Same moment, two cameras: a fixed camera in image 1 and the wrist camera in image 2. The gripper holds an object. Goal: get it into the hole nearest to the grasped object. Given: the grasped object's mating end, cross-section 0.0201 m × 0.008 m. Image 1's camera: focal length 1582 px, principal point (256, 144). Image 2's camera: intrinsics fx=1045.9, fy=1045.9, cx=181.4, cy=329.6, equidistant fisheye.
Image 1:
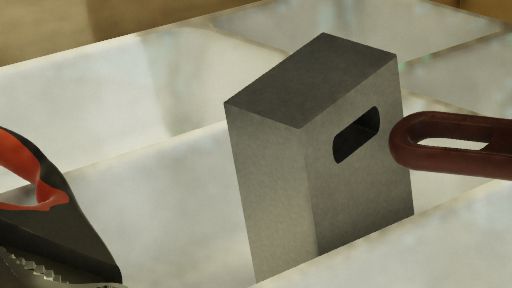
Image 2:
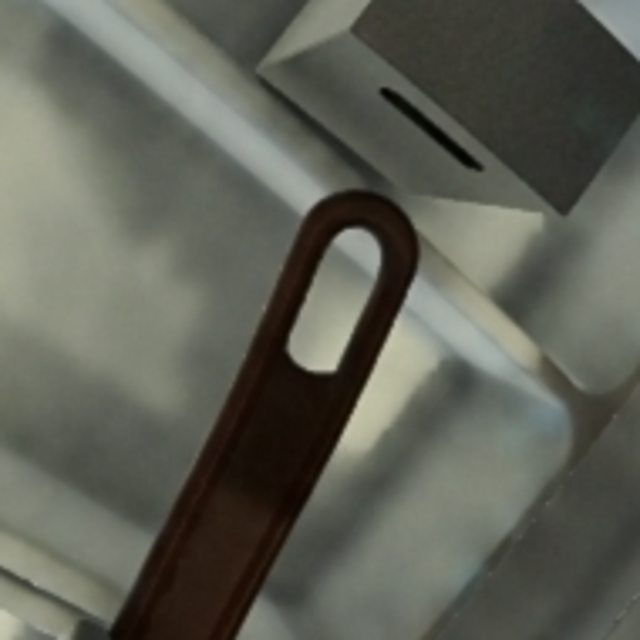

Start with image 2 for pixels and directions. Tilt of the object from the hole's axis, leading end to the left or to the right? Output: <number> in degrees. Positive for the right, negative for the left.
-13
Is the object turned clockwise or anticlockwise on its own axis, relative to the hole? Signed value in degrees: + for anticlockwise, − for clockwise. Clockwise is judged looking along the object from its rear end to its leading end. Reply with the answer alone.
+5
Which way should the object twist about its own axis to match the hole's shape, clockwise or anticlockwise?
Clockwise
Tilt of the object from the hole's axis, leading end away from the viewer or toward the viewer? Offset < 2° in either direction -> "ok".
ok
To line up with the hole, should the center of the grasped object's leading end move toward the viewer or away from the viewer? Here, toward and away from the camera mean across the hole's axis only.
Away
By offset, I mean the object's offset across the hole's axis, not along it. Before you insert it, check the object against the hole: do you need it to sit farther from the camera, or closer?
Farther
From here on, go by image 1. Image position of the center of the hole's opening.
(356, 134)
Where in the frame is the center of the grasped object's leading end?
(391, 136)
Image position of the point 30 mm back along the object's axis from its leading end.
(491, 148)
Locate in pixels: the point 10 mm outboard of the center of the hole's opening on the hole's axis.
(384, 144)
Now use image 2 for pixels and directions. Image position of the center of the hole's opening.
(431, 129)
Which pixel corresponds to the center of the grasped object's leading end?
(382, 194)
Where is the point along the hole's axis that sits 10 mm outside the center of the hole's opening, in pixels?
(395, 177)
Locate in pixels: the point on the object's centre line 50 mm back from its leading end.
(247, 483)
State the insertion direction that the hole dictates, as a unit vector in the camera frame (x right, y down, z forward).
[0.61, -0.79, -0.08]
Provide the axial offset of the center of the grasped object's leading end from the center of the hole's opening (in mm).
14.2 mm
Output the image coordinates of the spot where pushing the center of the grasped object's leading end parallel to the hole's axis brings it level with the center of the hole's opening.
(435, 124)
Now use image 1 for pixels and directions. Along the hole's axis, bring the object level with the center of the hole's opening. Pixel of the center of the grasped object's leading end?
(352, 122)
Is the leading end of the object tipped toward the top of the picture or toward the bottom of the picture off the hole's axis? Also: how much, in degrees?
Down, 11°
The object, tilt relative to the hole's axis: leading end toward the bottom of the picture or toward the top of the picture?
Down
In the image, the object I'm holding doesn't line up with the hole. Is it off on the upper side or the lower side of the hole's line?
upper
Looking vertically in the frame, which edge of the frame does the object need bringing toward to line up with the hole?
The bottom edge
